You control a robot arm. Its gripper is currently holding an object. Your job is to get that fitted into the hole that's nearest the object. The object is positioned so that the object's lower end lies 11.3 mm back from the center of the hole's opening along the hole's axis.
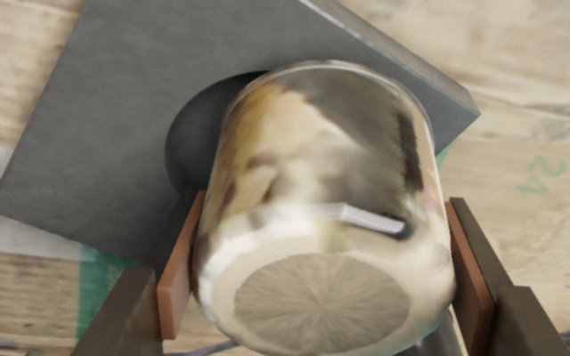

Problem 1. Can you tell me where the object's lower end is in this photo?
(324, 148)
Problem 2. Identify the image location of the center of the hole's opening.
(269, 161)
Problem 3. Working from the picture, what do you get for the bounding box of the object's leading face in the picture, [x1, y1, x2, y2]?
[220, 56, 430, 218]
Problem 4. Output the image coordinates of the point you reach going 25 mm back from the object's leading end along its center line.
(322, 204)
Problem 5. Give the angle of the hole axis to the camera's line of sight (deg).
40°
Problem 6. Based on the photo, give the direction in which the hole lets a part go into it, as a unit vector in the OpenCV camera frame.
[-0.06, -0.66, 0.75]
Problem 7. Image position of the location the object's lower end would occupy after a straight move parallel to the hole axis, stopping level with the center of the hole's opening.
(320, 127)
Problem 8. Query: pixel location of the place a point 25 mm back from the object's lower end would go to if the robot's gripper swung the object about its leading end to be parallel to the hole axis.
(333, 202)
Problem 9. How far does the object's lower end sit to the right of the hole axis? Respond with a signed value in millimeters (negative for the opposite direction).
18.7
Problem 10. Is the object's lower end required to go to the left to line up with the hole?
yes
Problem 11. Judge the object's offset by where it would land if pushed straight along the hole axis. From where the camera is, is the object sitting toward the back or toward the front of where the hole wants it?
front
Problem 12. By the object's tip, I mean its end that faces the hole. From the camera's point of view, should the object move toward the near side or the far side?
Toward the far side.
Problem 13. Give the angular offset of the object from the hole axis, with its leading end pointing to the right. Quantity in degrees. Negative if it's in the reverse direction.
7
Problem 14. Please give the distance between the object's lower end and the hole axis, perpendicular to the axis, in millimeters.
22.2 mm
